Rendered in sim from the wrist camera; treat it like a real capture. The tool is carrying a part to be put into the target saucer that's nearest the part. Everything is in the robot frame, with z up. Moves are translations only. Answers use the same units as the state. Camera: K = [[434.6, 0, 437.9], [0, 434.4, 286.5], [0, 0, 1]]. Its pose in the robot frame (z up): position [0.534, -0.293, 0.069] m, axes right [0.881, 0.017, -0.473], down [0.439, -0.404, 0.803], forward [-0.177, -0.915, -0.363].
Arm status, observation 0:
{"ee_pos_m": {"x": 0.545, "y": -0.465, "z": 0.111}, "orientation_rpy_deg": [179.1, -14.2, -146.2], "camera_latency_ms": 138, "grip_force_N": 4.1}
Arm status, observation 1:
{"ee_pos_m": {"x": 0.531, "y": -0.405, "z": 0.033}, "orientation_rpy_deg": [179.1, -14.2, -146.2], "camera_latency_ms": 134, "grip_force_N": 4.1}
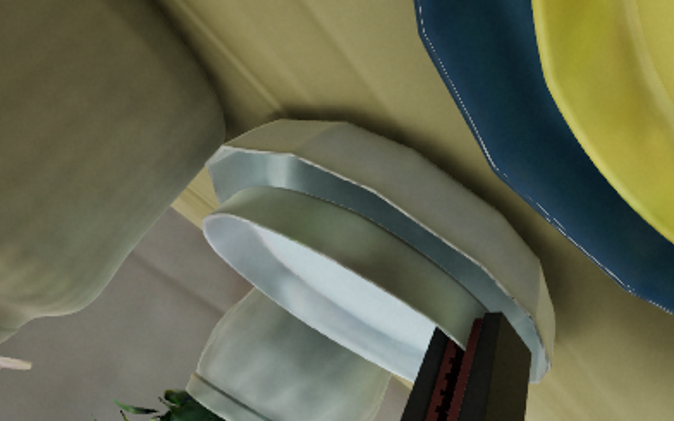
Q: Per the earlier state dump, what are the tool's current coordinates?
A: {"x": 0.531, "y": -0.405, "z": 0.033}
